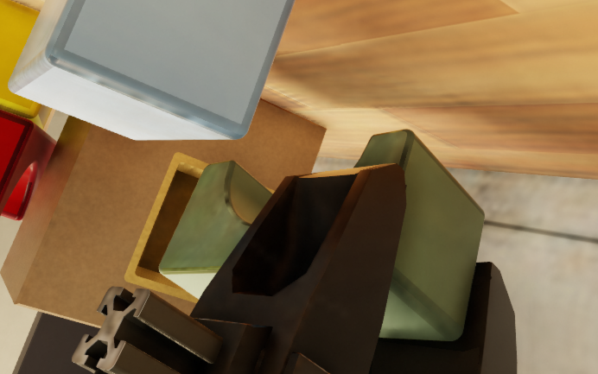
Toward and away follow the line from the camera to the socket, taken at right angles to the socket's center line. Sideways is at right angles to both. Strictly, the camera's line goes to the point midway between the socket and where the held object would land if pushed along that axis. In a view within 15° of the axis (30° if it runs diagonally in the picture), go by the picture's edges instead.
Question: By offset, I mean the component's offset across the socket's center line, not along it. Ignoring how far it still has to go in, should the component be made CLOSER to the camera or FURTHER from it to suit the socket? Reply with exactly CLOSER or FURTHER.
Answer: FURTHER

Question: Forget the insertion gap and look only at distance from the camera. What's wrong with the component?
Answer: Too close to the camera.

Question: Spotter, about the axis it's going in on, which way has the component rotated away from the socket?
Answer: Clockwise

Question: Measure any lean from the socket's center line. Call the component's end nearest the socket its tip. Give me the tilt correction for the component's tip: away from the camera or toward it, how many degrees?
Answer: Away from the camera, 17°

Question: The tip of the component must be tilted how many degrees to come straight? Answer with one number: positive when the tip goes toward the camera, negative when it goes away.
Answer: -17°

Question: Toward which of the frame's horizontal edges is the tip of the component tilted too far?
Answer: Toward the bottom edge

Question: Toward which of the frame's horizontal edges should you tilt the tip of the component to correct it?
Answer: Toward the top edge
